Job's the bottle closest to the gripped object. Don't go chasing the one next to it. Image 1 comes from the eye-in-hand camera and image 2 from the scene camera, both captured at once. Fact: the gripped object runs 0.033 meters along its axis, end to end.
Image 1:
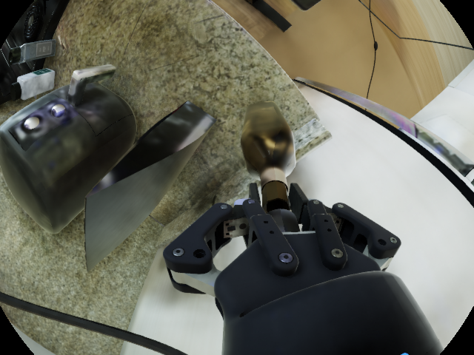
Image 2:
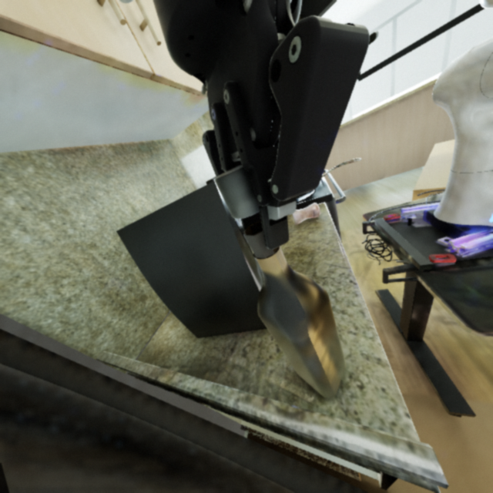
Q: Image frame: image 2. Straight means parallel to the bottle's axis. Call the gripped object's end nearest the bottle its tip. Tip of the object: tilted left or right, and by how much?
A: Left by 3°
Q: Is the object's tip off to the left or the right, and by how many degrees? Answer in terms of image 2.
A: The left, 3°
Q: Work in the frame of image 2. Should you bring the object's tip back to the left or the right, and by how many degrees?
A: The right, 3°
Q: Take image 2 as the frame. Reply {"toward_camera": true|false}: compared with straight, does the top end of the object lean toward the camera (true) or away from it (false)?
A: {"toward_camera": true}
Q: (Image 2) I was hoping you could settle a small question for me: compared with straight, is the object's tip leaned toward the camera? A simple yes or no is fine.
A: No
